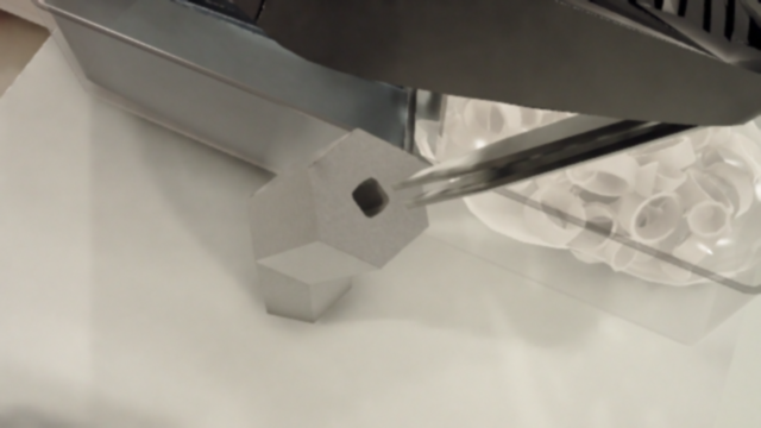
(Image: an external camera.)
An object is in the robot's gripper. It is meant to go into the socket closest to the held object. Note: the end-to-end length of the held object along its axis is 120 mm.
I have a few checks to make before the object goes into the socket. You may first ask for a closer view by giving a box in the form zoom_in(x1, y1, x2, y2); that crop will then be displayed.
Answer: zoom_in(190, 50, 460, 320)
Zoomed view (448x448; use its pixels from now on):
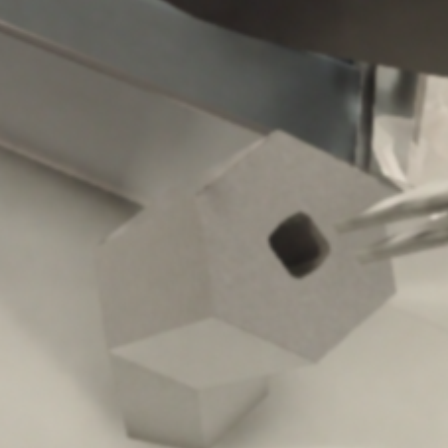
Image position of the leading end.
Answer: (347, 241)
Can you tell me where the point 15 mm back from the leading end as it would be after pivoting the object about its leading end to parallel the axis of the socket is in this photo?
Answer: (407, 220)
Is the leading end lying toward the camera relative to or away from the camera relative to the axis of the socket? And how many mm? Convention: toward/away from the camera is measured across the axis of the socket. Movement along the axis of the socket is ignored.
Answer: toward, 10 mm
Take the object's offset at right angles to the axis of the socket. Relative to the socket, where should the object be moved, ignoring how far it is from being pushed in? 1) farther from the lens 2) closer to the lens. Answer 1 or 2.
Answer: 1
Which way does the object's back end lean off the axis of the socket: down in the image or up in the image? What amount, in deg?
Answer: down, 1°
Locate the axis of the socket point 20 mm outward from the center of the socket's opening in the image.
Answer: (364, 220)
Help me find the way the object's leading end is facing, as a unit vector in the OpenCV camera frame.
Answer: [-0.44, 0.13, 0.89]
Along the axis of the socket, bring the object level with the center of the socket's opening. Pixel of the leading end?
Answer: (244, 278)
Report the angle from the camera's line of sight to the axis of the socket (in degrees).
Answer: 27°
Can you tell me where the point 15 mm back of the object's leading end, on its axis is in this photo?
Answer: (408, 222)
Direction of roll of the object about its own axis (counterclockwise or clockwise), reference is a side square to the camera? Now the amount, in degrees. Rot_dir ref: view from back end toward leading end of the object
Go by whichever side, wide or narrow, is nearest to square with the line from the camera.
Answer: counterclockwise, 22°
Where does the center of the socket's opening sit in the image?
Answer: (299, 245)
